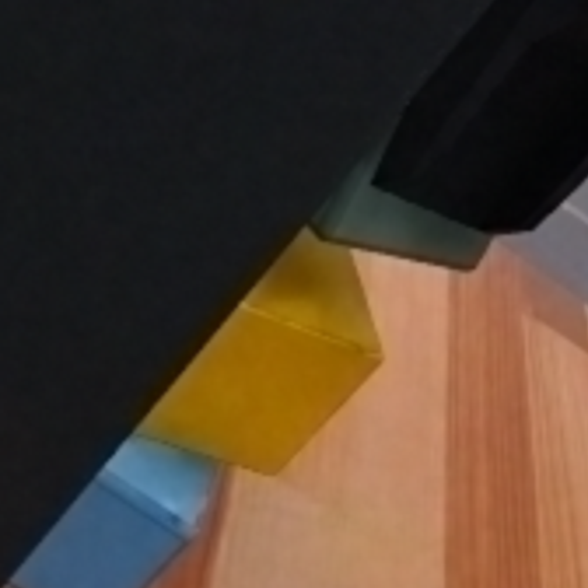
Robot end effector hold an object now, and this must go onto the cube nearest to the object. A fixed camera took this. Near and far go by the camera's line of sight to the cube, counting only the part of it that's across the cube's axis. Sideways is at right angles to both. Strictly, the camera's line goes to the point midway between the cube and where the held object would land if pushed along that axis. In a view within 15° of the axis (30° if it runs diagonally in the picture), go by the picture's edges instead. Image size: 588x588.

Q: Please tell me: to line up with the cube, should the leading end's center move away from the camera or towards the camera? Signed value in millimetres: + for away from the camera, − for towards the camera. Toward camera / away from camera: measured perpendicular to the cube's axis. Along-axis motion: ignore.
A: -1.8

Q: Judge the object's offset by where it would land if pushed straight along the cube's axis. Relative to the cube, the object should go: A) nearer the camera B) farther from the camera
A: A

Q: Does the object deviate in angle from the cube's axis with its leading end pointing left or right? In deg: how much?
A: Right, 13°

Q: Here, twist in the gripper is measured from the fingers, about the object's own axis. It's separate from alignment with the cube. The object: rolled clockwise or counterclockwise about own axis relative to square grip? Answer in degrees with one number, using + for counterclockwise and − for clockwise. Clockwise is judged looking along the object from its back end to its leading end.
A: 8

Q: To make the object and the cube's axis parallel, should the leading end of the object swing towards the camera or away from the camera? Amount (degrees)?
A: Away, 9°

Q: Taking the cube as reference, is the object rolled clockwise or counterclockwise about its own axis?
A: Counterclockwise

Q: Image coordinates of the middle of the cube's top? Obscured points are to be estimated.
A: (295,264)

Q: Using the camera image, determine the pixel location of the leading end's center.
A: (346,210)

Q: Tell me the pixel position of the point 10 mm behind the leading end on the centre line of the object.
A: (378,150)

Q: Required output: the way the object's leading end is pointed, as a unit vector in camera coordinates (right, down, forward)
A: [-0.42, 0.84, 0.34]

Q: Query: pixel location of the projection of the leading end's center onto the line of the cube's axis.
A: (340,212)

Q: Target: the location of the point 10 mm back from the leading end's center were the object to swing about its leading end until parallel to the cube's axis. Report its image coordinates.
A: (389,162)

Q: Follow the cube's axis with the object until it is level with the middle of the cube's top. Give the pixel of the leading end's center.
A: (302,262)
